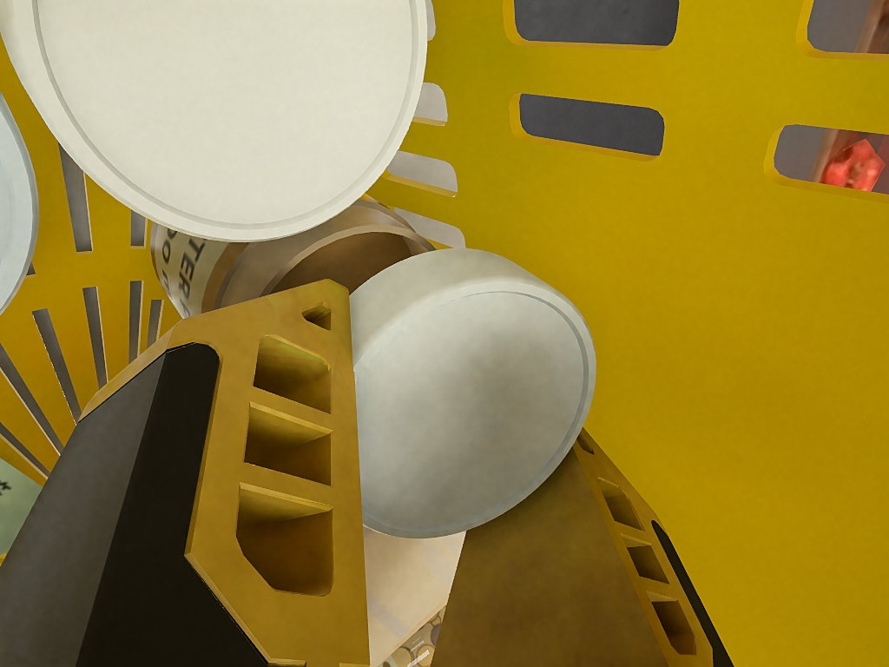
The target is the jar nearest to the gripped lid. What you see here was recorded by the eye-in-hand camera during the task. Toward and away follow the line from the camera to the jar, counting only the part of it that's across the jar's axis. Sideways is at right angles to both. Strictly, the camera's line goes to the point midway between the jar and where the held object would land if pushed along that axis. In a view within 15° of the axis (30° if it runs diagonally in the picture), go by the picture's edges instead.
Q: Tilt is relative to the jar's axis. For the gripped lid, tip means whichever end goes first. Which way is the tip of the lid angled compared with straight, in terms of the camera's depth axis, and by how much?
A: Away from the camera, 12°

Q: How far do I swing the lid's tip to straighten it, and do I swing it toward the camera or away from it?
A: 12°, toward the camera

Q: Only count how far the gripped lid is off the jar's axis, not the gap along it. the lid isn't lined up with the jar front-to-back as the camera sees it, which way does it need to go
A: forward, toward the camera

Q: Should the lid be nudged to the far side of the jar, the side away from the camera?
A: No
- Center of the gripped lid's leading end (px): [438, 379]
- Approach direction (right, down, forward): [-0.60, -0.47, 0.65]
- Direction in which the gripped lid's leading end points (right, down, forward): [-0.42, -0.43, 0.80]
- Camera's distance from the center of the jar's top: 11.7 cm
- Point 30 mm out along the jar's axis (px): [447, 425]
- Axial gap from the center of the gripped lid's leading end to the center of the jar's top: 14.7 mm
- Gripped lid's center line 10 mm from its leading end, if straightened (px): [470, 407]
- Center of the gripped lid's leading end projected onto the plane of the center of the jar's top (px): [398, 343]
